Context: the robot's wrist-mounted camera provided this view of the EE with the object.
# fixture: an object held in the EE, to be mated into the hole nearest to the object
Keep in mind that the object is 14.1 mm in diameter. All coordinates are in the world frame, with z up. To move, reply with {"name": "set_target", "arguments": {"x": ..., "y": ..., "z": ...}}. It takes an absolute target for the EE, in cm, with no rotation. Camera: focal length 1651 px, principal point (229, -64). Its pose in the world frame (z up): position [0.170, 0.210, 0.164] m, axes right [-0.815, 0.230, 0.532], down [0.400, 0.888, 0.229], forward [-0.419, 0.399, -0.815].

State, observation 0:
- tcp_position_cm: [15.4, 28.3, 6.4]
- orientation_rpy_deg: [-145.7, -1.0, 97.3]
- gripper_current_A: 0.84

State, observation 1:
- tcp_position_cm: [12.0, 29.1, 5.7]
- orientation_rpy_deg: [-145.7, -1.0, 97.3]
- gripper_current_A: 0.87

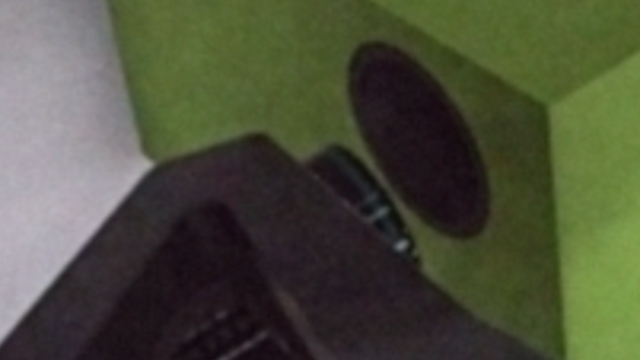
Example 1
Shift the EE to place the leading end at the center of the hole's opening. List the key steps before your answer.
Now at [12.0, 29.1, 5.7]
Move by [-0.5, -0.5, 0.1]
x: 12.0 - 0.5 = 11.5
y: 29.1 - 0.5 = 28.6
z: 5.7 + 0.1 = 5.8
=> {"name": "set_target", "arguments": {"x": 11.5, "y": 28.6, "z": 5.8}}
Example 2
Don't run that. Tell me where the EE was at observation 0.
[15.4, 28.3, 6.4]
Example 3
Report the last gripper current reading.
0.87 A
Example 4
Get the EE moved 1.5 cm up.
{"name": "set_target", "arguments": {"x": 12.0, "y": 29.1, "z": 7.2}}
